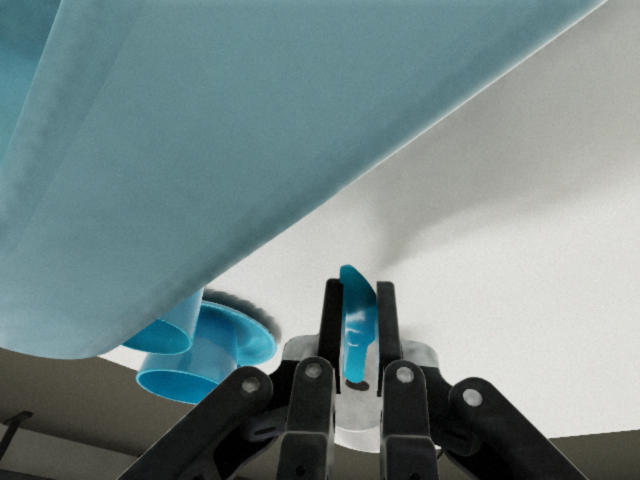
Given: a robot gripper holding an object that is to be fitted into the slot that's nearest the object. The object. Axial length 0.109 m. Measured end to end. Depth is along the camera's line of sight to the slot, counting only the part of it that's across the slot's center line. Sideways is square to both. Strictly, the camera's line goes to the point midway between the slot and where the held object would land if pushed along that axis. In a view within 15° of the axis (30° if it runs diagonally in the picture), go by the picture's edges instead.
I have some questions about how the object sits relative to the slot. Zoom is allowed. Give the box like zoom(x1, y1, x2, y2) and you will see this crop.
zoom(300, 310, 400, 410)
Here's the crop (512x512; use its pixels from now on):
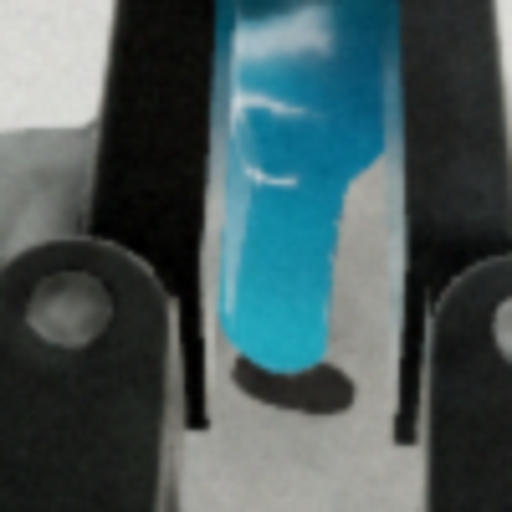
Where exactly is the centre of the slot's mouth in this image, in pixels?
(292, 382)
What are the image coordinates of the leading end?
(271, 361)
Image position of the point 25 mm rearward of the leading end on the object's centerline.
(277, 270)
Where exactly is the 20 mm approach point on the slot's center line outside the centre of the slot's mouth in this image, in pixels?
(262, 313)
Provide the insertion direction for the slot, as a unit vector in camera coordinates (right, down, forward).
[0.23, 0.63, 0.74]
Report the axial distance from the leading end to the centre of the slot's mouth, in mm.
14.8
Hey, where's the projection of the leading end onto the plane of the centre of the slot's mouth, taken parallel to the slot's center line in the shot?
(294, 410)
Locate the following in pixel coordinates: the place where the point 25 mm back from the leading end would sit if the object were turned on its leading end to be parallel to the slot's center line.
(228, 267)
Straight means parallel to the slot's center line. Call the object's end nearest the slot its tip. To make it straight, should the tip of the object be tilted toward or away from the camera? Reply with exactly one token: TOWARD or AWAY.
TOWARD
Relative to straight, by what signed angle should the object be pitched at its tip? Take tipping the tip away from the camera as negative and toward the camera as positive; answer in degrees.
+5°
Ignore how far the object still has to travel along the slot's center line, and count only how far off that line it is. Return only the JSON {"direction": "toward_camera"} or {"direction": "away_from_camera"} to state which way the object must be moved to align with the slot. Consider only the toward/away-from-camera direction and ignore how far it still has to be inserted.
{"direction": "away_from_camera"}
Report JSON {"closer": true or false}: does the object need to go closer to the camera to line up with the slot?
{"closer": false}
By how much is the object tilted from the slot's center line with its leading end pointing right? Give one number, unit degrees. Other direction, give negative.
-10
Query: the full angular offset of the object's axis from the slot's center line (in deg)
11
